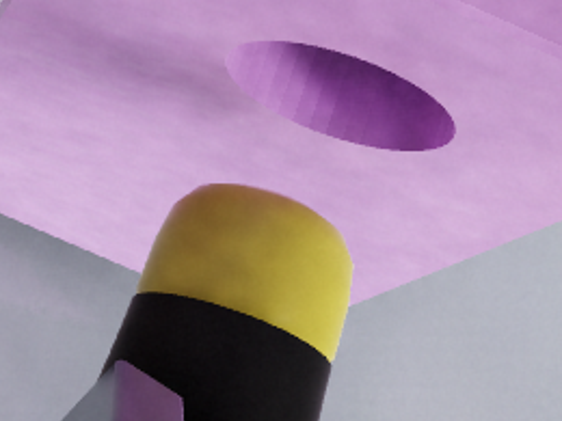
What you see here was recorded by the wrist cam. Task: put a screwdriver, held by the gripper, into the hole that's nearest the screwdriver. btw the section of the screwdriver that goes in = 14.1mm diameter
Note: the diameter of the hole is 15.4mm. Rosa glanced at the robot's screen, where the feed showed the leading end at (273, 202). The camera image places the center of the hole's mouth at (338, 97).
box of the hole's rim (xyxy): [226, 40, 455, 151]
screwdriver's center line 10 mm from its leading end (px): (227, 344)
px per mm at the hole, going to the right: 15.7
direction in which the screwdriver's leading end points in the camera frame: [0.33, -0.85, 0.41]
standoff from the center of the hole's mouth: 6 mm
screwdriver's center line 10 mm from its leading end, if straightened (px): (225, 344)
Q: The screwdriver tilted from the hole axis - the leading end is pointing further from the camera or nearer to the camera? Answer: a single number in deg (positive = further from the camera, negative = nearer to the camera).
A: 0.0
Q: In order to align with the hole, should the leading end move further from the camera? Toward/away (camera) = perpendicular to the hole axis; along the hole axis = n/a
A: no
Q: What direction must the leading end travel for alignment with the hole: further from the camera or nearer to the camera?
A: nearer
